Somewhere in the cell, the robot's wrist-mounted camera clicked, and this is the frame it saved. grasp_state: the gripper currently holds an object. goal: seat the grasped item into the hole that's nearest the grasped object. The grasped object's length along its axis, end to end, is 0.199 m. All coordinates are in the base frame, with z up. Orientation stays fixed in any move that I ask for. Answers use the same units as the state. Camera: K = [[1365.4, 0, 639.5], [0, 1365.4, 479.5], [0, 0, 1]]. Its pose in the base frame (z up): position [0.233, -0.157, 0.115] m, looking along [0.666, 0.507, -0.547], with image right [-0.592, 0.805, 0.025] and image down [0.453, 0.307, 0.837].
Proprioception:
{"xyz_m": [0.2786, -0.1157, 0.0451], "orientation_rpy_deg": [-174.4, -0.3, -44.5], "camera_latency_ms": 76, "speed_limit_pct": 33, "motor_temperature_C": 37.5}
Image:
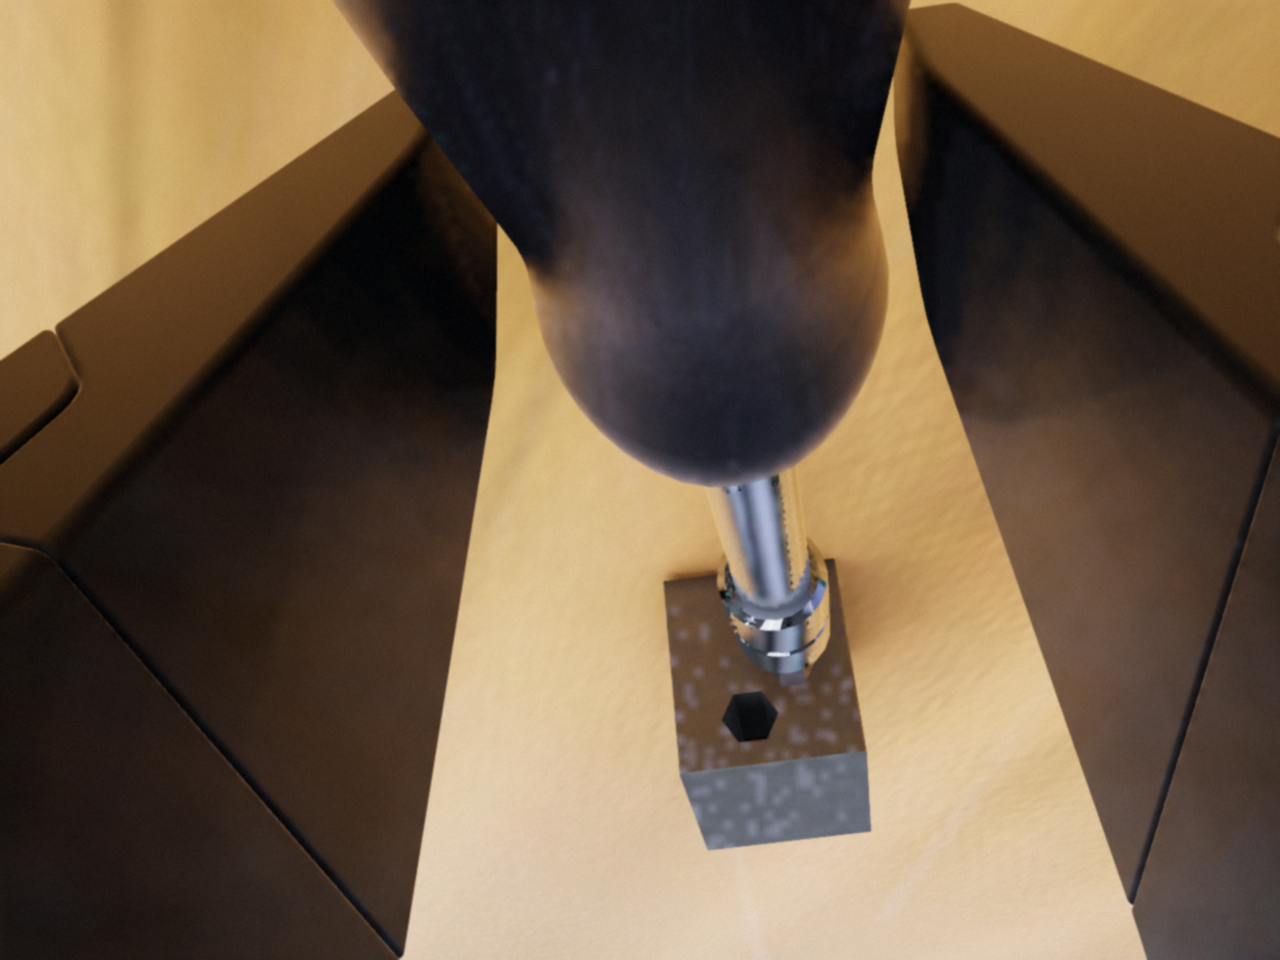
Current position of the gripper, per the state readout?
[0.2786, -0.1157, 0.0451]
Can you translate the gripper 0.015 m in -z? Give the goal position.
[0.2786, -0.1157, 0.0301]
